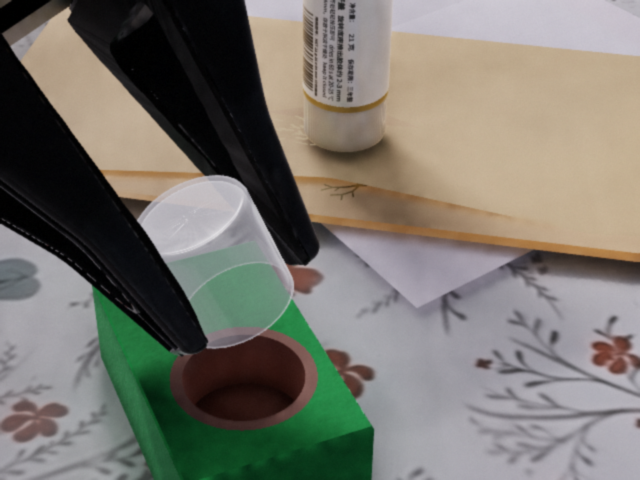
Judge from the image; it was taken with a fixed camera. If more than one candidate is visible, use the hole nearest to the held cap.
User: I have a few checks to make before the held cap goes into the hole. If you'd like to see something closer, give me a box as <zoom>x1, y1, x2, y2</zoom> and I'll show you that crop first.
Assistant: <zoom>50, 110, 420, 480</zoom>
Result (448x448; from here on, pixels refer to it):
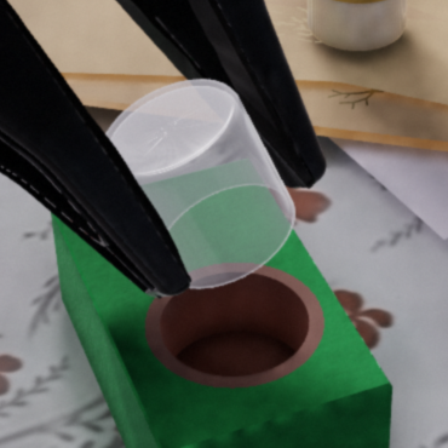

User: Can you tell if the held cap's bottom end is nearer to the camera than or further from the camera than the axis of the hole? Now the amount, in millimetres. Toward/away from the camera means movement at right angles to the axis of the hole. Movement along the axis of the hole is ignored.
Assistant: further, 2 mm

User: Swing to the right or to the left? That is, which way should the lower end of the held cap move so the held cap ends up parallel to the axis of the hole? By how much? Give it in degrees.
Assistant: left, 20 degrees

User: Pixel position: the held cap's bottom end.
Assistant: (225, 234)

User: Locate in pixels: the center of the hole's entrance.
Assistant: (234, 322)

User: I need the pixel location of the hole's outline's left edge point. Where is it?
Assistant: (159, 325)

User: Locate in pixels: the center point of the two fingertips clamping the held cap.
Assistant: (238, 225)

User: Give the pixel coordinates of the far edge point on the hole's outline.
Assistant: (232, 272)

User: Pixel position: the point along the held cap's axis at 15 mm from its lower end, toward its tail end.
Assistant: (192, 171)

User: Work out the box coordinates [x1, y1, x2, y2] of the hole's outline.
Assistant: [160, 272, 308, 376]

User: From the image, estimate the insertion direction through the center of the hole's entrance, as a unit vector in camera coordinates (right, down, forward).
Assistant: [-0.01, 0.79, 0.62]

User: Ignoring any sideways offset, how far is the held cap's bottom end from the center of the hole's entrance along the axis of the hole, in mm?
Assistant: 19 mm

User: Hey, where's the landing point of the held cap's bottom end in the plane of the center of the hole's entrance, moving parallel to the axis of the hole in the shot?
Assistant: (228, 315)

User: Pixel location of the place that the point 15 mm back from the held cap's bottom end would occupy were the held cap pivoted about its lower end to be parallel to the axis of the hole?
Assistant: (223, 167)

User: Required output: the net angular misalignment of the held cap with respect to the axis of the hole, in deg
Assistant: 20 degrees
